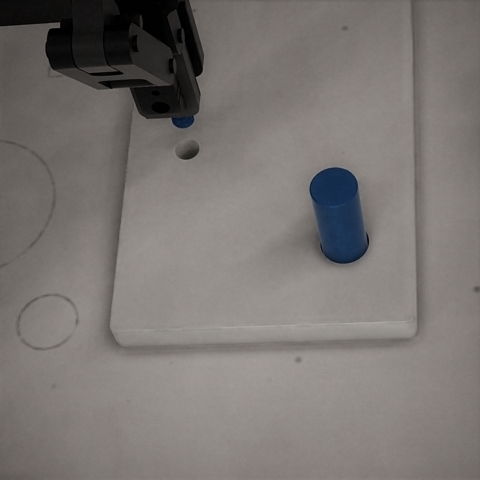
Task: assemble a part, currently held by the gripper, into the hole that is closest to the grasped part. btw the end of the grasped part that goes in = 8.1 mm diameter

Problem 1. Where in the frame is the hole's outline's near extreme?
(190, 158)
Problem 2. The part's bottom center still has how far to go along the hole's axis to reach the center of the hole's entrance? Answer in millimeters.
9.8 mm
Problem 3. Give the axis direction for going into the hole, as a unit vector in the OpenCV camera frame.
[0.16, 0.52, 0.84]
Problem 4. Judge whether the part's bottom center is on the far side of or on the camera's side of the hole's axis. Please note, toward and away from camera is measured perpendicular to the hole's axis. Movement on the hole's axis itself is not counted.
far side
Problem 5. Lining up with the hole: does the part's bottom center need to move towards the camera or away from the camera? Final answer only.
towards
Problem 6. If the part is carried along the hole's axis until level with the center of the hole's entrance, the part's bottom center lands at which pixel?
(188, 135)
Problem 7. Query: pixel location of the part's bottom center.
(183, 120)
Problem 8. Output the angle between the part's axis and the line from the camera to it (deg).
41
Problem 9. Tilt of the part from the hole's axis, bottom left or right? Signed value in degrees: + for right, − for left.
-2
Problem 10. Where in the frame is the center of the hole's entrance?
(187, 149)
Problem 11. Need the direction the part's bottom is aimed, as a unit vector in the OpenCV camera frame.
[0.14, 0.58, 0.80]
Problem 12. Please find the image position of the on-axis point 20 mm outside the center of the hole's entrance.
(176, 117)
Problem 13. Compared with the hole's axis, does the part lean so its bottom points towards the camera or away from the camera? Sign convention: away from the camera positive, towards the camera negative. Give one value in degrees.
-3
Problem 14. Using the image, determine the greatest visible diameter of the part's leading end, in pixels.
22
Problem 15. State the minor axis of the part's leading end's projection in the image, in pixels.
17
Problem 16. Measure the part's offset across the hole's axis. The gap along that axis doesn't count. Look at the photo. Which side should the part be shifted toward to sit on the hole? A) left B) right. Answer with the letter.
A
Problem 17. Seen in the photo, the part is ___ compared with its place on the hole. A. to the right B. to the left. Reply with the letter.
A
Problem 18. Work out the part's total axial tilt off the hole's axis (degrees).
4
